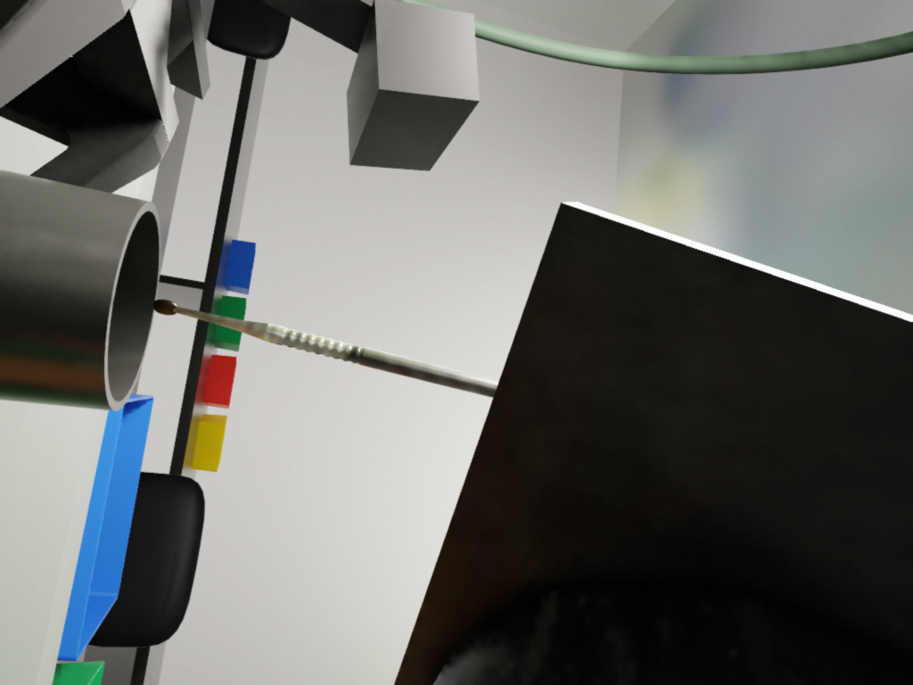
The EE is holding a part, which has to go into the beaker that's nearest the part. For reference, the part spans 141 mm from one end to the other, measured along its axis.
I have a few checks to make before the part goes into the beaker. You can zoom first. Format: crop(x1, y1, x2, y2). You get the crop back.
crop(0, 90, 360, 450)
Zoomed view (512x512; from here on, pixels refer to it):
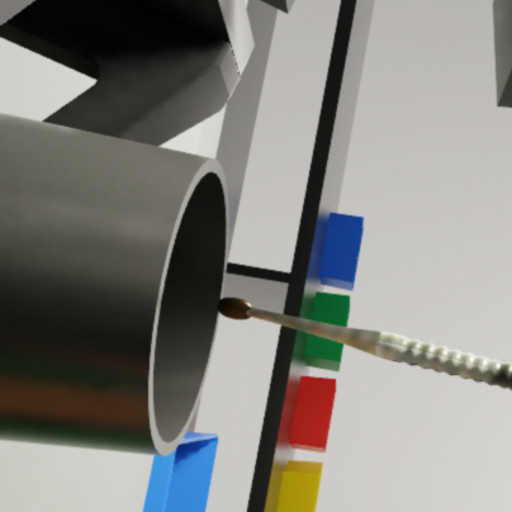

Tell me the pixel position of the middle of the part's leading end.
(218, 304)

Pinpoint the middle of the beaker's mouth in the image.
(193, 307)

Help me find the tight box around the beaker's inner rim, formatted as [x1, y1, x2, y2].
[152, 173, 225, 443]

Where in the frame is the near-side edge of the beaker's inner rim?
(160, 302)

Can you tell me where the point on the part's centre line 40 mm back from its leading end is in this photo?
(478, 369)

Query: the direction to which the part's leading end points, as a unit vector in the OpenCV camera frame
[-0.96, -0.25, -0.12]

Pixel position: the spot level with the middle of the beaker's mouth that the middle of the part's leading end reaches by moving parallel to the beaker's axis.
(189, 300)

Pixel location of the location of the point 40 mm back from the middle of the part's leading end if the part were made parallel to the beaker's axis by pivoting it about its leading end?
(482, 346)

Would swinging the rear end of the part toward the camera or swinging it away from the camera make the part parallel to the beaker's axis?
Away

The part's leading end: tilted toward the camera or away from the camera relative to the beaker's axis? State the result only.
Away

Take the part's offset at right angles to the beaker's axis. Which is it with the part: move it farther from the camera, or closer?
Move it farther from the camera, 4.0 mm.

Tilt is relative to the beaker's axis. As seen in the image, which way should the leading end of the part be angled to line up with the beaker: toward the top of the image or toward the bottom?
bottom

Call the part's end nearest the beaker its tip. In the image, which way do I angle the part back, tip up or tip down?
Tip down

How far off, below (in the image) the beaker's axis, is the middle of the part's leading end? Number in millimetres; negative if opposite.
-1.0
